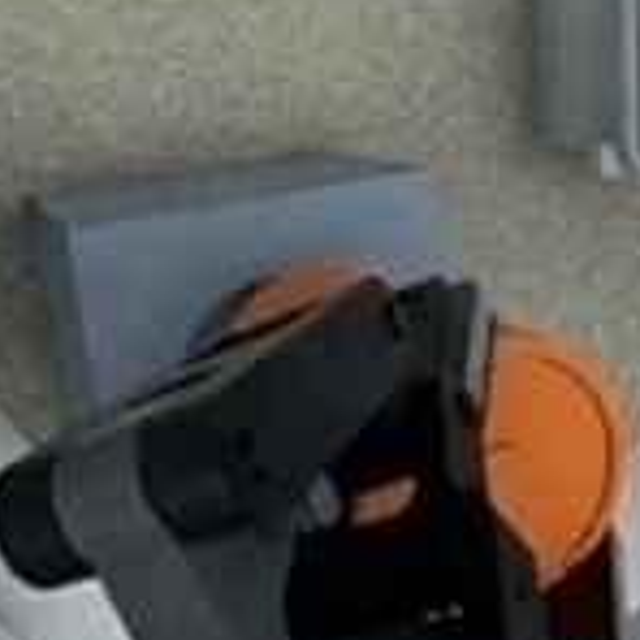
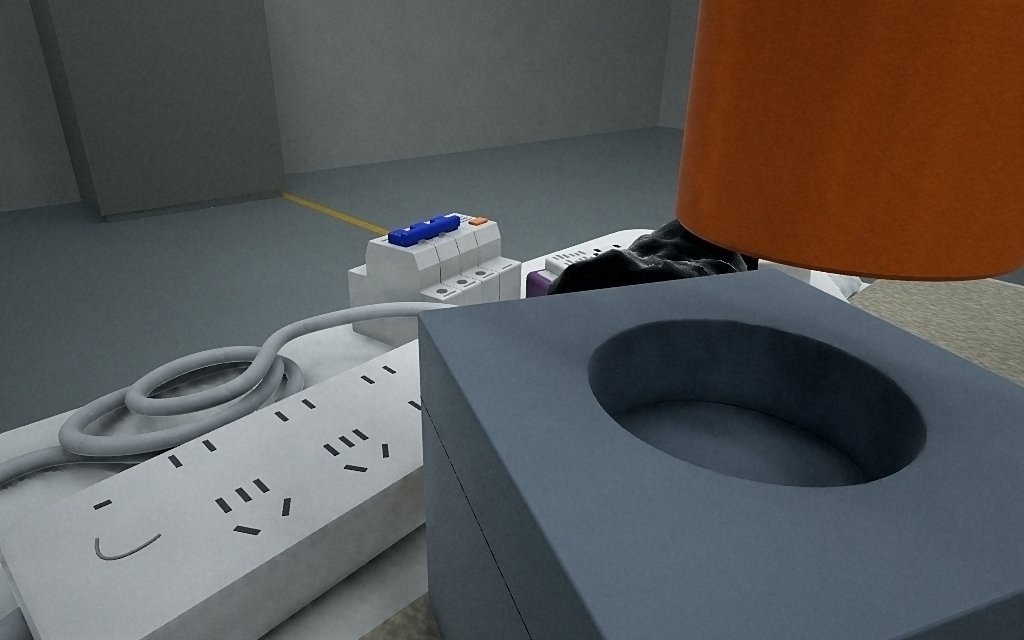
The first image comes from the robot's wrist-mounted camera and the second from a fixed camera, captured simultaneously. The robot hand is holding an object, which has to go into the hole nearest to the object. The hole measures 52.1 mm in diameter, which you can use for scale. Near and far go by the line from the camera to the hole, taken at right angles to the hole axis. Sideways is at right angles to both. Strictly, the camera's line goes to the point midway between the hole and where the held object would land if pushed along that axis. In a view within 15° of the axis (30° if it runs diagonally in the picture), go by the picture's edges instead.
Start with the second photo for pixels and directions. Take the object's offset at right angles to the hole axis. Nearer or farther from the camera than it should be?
farther

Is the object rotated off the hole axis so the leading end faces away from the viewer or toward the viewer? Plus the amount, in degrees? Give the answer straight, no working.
0.8° toward

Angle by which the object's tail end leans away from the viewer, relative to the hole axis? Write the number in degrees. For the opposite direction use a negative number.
0.8

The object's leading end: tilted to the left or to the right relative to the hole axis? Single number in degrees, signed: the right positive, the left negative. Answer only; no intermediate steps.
0.8
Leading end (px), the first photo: (327, 369)
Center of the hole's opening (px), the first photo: (285, 384)
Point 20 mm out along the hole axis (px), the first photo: (315, 405)
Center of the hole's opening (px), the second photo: (745, 383)
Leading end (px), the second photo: (835, 228)
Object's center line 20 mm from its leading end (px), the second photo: (867, 89)
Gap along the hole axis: 26.7 mm
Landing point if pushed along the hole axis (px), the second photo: (798, 379)
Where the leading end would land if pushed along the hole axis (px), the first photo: (286, 344)

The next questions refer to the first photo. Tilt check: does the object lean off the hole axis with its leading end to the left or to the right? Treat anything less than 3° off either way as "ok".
ok
